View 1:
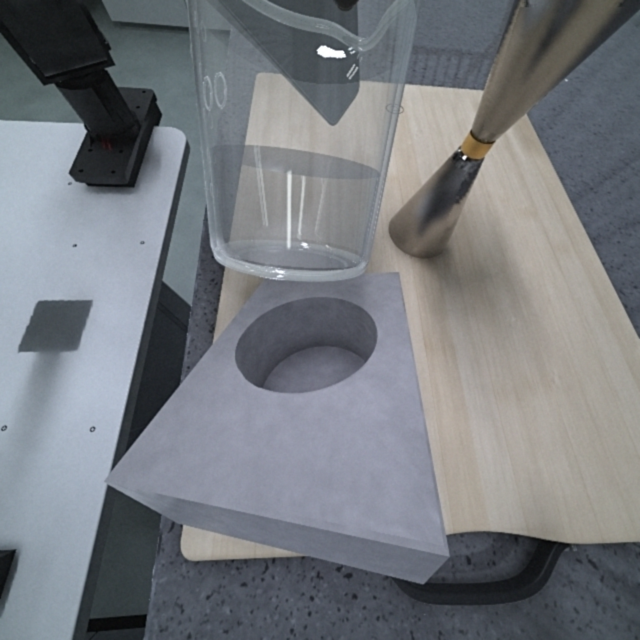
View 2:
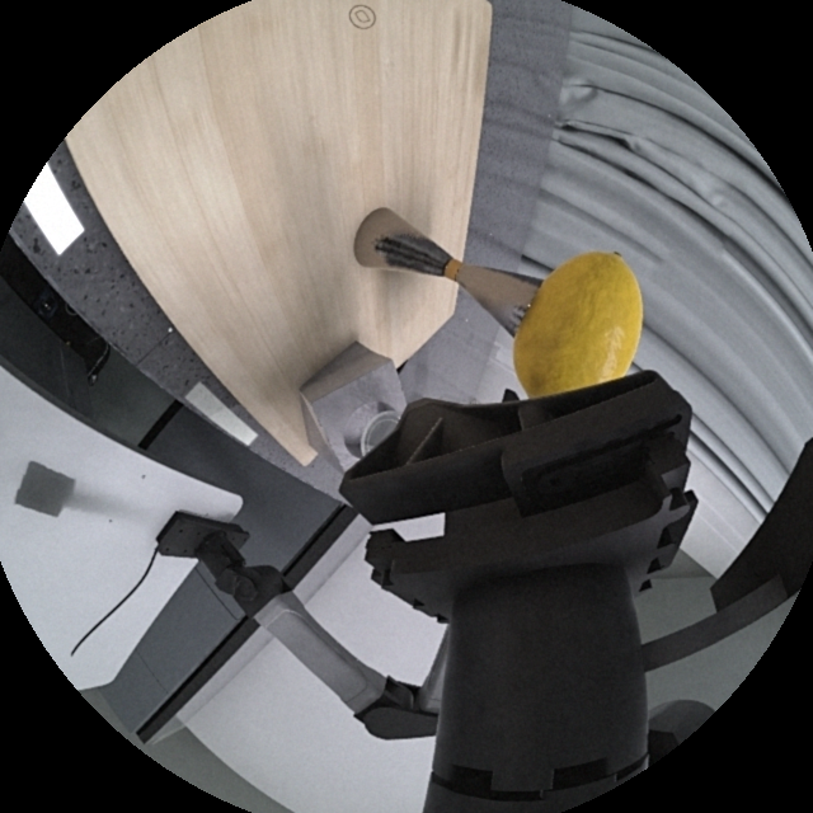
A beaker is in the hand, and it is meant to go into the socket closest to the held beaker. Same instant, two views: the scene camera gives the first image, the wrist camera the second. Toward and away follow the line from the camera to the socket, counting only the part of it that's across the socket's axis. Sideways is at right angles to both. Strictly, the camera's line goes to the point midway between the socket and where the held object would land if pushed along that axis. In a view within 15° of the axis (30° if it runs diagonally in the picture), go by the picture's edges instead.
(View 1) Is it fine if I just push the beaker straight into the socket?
No. Swing the beaker's tail end 16° left and 7° toward the camera, pivoting on its leading end. Move the beaker 3.3 mm toward the camera. Then slide it straight in.

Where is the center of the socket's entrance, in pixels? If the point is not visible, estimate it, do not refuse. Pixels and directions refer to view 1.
(305, 333)

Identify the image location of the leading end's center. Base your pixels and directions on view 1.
(293, 262)

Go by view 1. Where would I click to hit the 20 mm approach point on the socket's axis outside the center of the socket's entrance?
(292, 280)

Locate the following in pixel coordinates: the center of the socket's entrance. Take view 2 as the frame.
(372, 431)

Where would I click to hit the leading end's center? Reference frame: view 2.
(386, 441)

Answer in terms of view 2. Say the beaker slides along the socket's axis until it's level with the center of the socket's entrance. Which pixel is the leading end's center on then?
(371, 428)

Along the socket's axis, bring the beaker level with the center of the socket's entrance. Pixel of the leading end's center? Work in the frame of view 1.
(307, 327)
